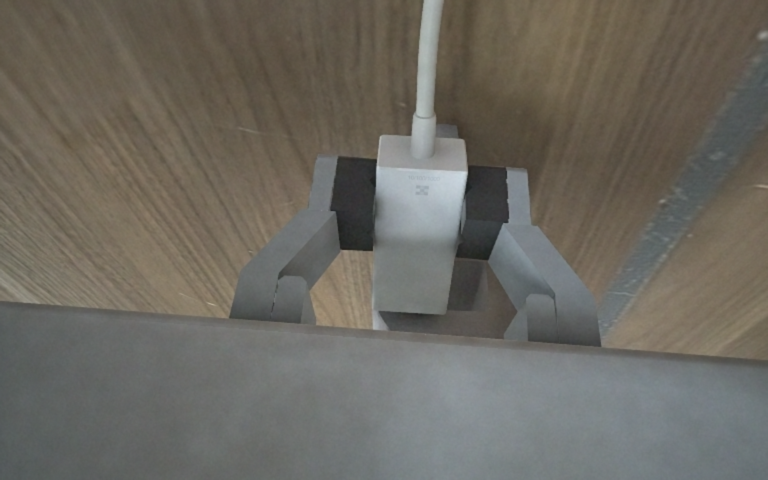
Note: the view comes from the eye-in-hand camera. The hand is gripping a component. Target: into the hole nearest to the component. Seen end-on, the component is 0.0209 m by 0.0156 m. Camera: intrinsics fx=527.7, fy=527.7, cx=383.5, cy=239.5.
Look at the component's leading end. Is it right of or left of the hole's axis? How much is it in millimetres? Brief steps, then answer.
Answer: Leading end at [409, 293], hole at [450, 284]
Gap along the axis ≈ 2.8 mm
Pushed straight in, it lands at [409, 297]
Its miss has a component of 38.8 px left
Scale that way ≈ 3.36 px/mm
Offset = 38.8 / 3.36 = 11.5 mm
Answer: left, 11.5 mm
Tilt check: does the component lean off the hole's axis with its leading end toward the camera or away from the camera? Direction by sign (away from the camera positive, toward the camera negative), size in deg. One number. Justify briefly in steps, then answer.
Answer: If it were straight, the component would be seen about 28° from end-on
It's seen about 41° from end-on
Its rear end leans 41 - 28 = 13° away from the camera, so its leading end points toward the camera
Answer: -13
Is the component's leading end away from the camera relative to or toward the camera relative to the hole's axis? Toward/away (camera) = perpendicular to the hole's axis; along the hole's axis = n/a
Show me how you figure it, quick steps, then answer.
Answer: Leading end at [409, 293], hole at [450, 284]
Gap along the axis ≈ 2.8 mm
Pushed straight in, it lands at [409, 297]
Its miss has a component of 19.1 px toward the camera
Scale that way ≈ 2.94 px/mm
Offset = 19.1 / 2.94 = 6.5 mm
Answer: toward
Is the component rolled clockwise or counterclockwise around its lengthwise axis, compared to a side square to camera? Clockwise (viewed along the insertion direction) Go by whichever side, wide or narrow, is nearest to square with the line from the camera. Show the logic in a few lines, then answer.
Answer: Across its leading end, its midline runs from [373, 291] to [445, 295]
Square to the camera, that would run from [373, 290] to [445, 296]
So it's rolled about 2° counterclockwise
Answer: counterclockwise
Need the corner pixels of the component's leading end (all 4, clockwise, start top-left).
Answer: [375, 271], [444, 275], [446, 316], [371, 312]
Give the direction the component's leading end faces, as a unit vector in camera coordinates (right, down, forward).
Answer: [-0.02, 0.73, 0.69]
